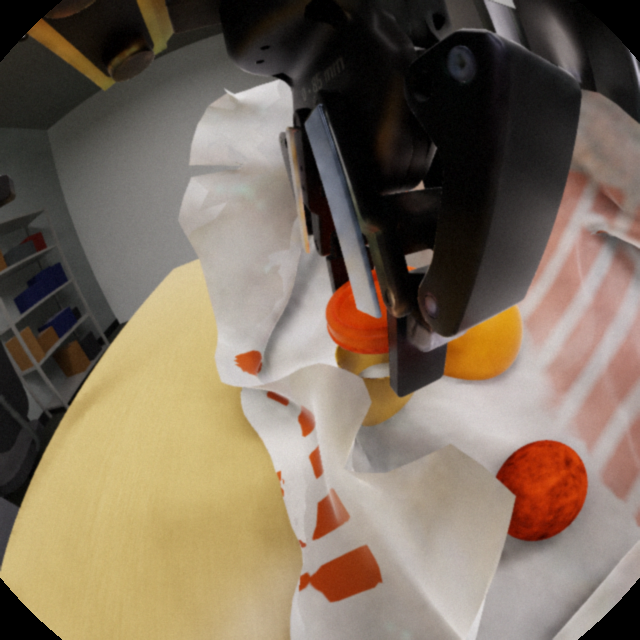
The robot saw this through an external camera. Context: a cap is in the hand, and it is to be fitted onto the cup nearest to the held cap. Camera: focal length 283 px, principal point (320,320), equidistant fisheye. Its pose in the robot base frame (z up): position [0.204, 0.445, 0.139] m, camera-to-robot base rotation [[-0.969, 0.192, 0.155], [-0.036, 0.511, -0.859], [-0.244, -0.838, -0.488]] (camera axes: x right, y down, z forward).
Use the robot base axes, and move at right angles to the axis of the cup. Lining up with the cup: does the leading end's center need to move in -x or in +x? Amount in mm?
+x, 5 mm
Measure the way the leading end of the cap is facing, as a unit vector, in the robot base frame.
[-0.11, -0.07, -0.99]
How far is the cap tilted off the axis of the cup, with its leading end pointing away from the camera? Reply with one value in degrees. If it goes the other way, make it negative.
5
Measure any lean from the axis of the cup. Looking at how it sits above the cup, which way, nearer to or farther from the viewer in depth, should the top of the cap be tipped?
Away from the viewer
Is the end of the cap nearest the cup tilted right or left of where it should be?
right
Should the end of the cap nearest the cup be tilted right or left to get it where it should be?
left
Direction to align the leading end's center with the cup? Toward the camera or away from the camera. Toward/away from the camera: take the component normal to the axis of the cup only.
away
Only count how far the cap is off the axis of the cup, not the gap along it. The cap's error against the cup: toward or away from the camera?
Toward
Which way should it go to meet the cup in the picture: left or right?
Left
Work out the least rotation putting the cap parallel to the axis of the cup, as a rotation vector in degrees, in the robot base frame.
[4, -6, 0]
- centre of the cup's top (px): (379,346)
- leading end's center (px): (384,310)
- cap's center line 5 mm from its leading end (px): (382,300)
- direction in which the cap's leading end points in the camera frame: [0.35, 0.77, 0.53]
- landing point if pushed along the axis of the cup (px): (390,350)
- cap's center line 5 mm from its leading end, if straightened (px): (383,300)
